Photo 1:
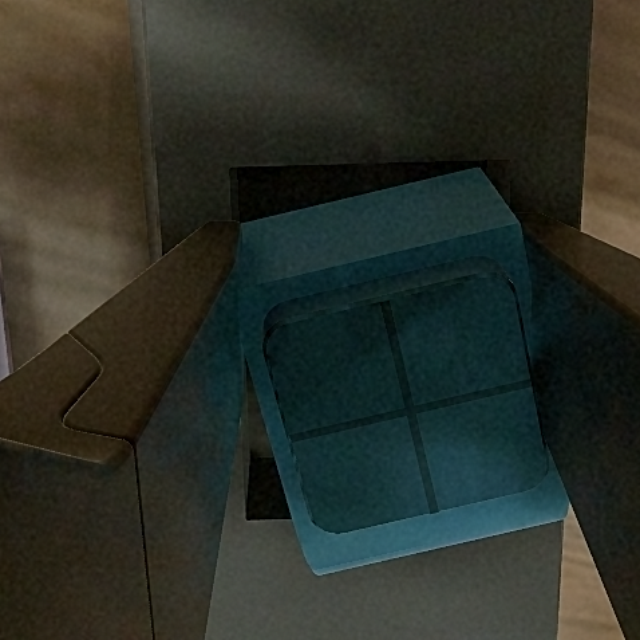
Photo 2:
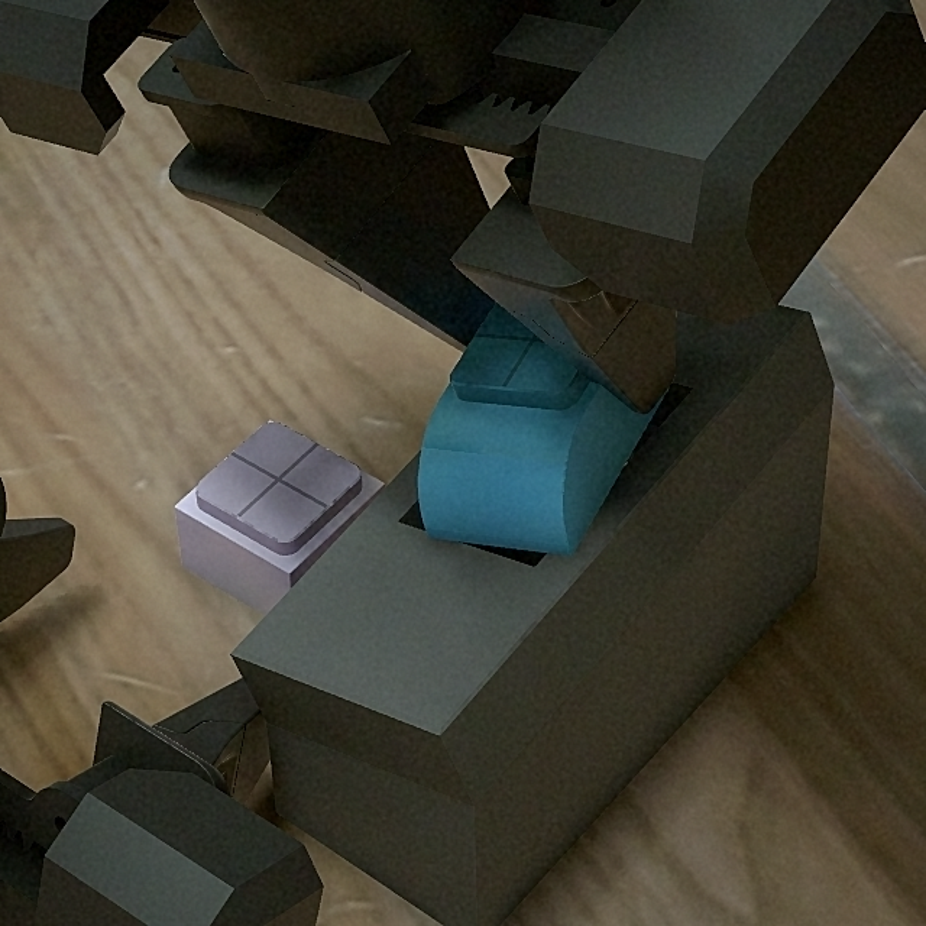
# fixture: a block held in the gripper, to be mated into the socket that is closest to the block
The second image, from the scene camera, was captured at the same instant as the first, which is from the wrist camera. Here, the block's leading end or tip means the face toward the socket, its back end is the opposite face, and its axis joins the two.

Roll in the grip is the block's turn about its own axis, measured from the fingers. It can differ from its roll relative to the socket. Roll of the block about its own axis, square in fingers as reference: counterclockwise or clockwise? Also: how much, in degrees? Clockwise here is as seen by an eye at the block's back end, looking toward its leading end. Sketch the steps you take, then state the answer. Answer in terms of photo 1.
Across its leading end, its midline runs from (279, 388) to (512, 333)
Square in the fingers, that would run from (275, 365) to (514, 356)
So it's rolled about 12° counterclockwise
=> Counterclockwise, 12 degrees
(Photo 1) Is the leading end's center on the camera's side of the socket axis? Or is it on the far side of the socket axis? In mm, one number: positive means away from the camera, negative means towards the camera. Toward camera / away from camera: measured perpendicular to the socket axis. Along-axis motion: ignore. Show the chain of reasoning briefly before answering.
Photo 1: leading end at (395, 360), socket at (371, 349)
Photo 2: leading end at (552, 458), socket at (545, 455)
Let g be the gap along the axis, d the offset away from photo 1's camera, and s the offset to the right in photo 1
s ≈ 2.8 mm
In photo 1 it looks 1.9 mm out along the axis: 0.48 g + 0.88 d - 0.02 s = 1.9
In photo 2 it looks -1.2 mm out along the axis: 0.78 g - 0.45 d - 0.42 s = -1.2
Solving: g = 1.0 mm, d = 1.7 mm
=> 1.7
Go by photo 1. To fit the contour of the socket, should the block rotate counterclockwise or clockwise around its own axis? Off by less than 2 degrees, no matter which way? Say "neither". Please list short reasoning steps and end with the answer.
Across its leading end, its midline runs from (279, 388) to (512, 333)
Matched to the socket, that would run from (275, 365) to (514, 355)
So it's rolled about 12° counterclockwise
=> Clockwise
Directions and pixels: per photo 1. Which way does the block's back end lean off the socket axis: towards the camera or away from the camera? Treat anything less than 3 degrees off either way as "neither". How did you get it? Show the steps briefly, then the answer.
Leading end at (395, 360)
20 mm back along its center line: (419, 453)
If it were straight, that would be at (416, 451)
The difference has a component of 2.1 px away from the camera
At about 7.91 px/mm, that's 2.1 / 7.91 = 0.3 mm
Its back end leans asin(0.3 / 20) = 1° that way, so its leading end points towards the camera
=> neither
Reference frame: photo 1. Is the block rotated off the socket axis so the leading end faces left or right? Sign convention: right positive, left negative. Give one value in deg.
-1
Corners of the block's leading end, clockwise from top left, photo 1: (233, 224), (479, 165), (542, 484), (320, 535)
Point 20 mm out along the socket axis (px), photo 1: (387, 437)
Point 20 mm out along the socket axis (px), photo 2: (513, 378)
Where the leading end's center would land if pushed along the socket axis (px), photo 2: (553, 462)
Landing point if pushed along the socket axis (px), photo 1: (394, 356)
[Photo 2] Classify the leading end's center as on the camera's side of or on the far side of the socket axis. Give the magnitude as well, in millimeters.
Camera's side, 3.2 mm
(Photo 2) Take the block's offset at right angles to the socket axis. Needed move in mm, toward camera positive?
-3.2 mm
